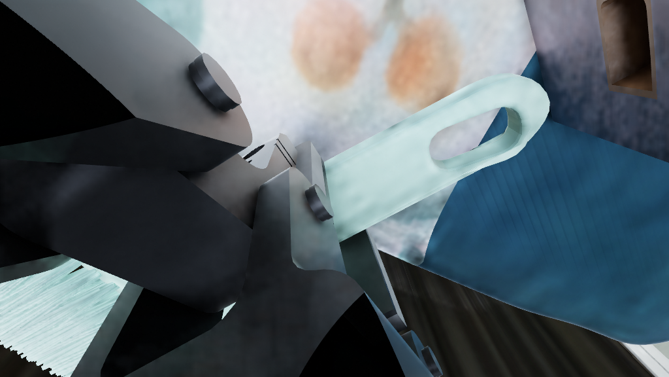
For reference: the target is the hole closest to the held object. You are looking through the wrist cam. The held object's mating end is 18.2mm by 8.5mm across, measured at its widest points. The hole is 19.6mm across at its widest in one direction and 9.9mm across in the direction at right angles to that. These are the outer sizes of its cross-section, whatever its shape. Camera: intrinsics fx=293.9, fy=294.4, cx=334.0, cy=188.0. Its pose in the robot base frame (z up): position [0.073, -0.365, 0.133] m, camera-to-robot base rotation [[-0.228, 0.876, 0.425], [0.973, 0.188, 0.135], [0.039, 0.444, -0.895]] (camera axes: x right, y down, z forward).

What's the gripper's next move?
Tilt the held object's back end 4 degrees closer to the camera, pivoting on its leading end. Then push it straight in.

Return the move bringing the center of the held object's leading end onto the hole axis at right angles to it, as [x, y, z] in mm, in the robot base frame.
[-0.2, -0.2, 0.3]

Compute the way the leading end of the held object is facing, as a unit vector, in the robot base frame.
[-0.71, 0.70, 0.08]
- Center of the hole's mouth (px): (626, 46)
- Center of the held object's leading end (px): (540, 93)
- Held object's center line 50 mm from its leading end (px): (347, 193)
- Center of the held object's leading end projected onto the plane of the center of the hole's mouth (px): (624, 47)
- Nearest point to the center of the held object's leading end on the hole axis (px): (541, 92)
